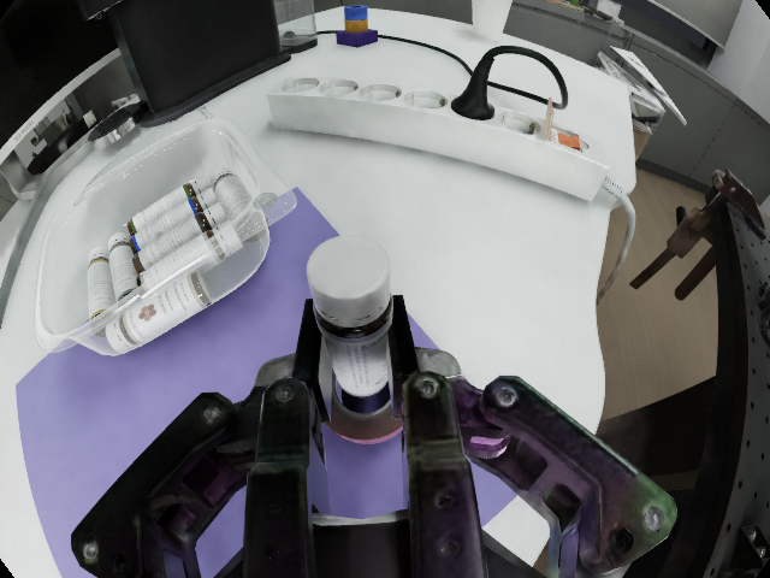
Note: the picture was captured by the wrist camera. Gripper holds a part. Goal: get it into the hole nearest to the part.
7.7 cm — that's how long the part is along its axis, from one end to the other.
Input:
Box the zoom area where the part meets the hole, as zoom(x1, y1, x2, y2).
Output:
zoom(260, 230, 470, 440)
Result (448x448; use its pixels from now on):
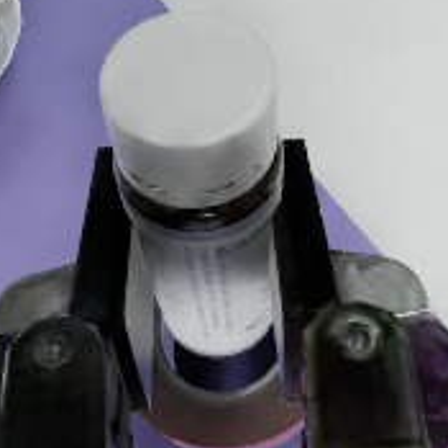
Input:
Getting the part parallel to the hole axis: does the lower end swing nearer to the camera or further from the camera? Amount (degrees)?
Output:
further, 5°
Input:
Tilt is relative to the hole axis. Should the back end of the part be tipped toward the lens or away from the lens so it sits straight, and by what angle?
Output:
Toward the lens, 5°
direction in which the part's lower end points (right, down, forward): [-0.01, 0.58, 0.81]
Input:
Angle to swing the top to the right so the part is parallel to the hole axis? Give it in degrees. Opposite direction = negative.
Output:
-1
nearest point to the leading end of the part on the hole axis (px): (222, 328)
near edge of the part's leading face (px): (230, 360)
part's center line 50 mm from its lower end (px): (202, 188)
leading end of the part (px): (219, 308)
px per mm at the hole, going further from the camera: 4.6
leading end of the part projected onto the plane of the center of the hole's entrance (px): (219, 310)
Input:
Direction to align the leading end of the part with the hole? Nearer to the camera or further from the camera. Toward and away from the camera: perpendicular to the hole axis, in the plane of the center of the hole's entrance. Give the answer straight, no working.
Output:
nearer
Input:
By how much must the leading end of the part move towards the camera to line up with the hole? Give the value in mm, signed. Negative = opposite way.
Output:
+4
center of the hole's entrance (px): (223, 330)
